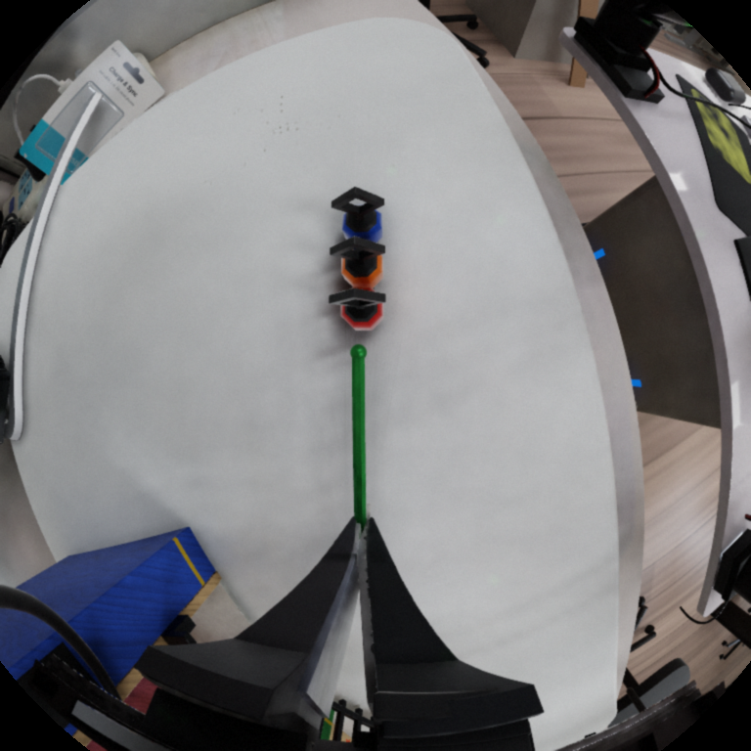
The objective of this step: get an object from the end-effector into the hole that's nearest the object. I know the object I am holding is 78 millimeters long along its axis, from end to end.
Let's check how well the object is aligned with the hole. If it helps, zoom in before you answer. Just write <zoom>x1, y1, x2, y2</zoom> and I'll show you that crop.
<zoom>240, 200, 490, 450</zoom>
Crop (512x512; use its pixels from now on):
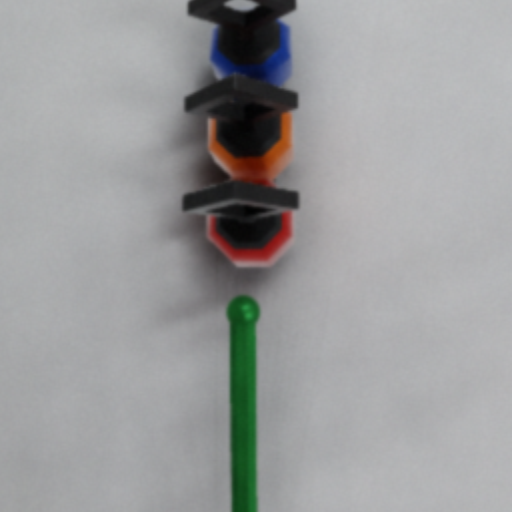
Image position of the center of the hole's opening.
x=240, y=109
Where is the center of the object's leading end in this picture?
x=243, y=294
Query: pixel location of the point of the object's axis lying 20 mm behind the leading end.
x=243, y=424
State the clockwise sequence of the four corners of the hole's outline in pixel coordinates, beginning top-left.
x=205, y=111, x=236, y=97, x=276, y=108, x=244, y=120
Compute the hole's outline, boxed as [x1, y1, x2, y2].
[205, 97, 276, 120]
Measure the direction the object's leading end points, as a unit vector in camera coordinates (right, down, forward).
[-0.01, -1.00, 0.02]
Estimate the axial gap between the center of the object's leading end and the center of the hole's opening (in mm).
31.1
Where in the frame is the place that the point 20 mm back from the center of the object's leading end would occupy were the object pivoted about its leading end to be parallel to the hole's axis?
x=244, y=423
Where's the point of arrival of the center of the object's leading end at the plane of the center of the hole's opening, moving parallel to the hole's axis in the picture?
x=243, y=103
